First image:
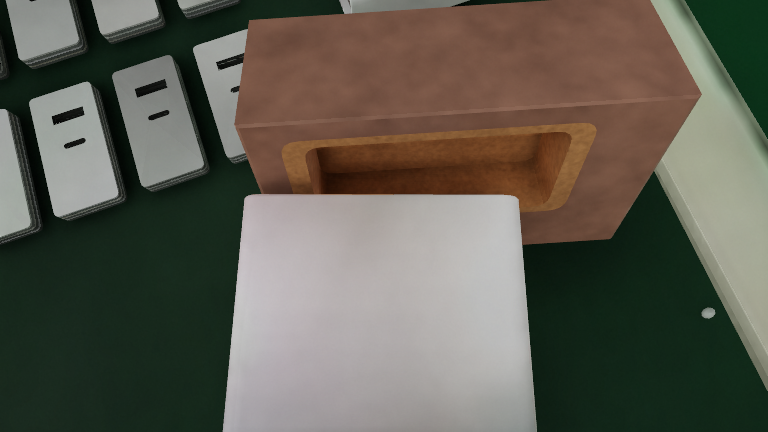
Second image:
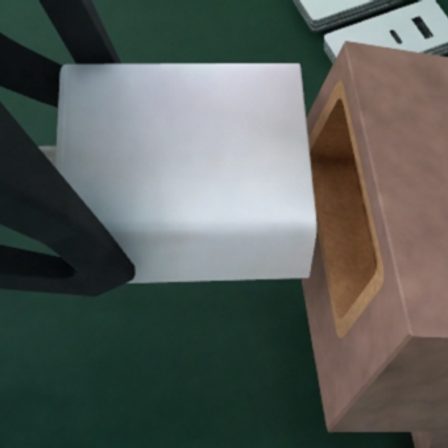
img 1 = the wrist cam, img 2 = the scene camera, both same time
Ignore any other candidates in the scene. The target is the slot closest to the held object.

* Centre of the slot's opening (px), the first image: x=436, y=179
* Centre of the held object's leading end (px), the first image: x=381, y=215
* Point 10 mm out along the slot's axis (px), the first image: x=441, y=217
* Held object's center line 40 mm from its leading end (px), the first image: x=380, y=415
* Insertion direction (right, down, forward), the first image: [-0.05, -0.83, 0.55]
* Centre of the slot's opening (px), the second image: x=339, y=207
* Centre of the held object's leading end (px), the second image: x=304, y=169
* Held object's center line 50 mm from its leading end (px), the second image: x=110, y=173
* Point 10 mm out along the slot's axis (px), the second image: x=303, y=204
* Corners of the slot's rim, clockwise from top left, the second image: x=340, y=93, x=379, y=268, x=338, y=323, x=307, y=156
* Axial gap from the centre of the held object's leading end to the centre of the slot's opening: 7 mm
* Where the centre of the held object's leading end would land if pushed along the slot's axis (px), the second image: x=330, y=172
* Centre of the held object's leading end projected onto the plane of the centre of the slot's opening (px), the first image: x=380, y=187
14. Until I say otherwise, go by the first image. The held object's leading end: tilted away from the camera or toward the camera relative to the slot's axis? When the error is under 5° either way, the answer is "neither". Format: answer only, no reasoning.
Toward
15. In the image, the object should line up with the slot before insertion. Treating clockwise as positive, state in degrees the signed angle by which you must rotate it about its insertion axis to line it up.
-2°
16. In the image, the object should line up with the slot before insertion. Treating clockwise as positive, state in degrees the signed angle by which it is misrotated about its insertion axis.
+2°
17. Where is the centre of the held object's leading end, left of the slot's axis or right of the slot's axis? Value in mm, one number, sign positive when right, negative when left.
-12
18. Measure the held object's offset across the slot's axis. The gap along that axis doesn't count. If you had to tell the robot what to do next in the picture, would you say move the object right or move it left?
I'd say move it right.
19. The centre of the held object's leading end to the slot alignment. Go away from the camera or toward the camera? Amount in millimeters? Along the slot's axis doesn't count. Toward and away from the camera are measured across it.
Toward, 1 mm
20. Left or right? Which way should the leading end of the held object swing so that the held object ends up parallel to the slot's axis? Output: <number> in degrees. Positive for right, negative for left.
-5
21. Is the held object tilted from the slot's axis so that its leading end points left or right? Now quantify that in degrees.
Right, 5°
